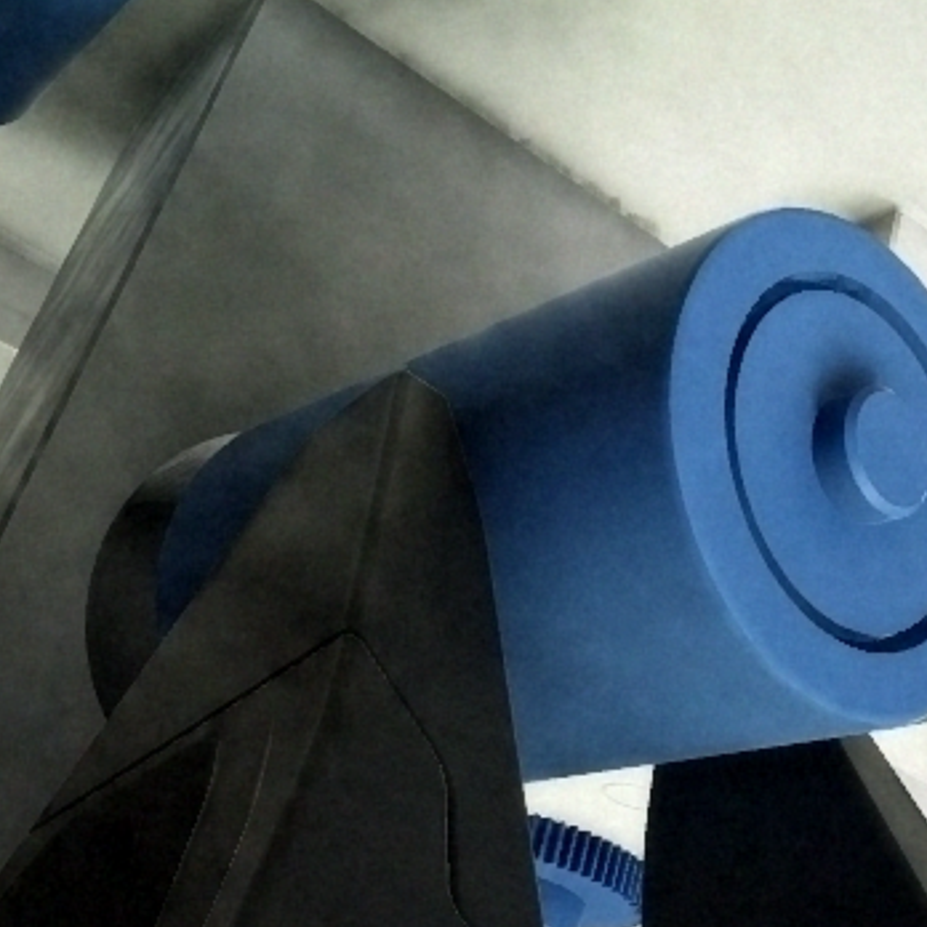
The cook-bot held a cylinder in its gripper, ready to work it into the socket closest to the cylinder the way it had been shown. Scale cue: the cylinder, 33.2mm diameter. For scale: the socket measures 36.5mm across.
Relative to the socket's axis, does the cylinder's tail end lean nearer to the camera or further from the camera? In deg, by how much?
Further, 6°
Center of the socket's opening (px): (290, 630)
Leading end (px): (326, 610)
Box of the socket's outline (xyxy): [85, 431, 467, 844]
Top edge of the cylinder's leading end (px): (258, 424)
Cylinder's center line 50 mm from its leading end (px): (764, 484)
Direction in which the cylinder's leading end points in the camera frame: [-0.69, 0.24, 0.68]
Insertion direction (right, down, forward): [-0.60, 0.28, 0.75]
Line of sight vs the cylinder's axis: 36°
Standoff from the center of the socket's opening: 7.6 mm
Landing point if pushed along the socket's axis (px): (286, 627)
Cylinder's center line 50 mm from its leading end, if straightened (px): (693, 453)
